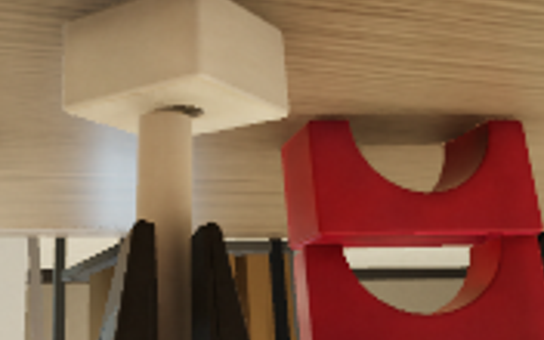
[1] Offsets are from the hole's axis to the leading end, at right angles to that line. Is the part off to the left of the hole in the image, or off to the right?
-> It's off to the left.
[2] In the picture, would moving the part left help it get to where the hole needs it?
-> No
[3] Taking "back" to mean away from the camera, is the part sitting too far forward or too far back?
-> too far forward
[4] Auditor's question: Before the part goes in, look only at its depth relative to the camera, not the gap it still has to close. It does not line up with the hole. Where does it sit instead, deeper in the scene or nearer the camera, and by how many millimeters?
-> Nearer the camera, 5.9 mm
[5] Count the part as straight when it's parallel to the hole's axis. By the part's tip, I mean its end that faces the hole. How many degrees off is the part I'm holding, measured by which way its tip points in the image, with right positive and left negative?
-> 2.0°
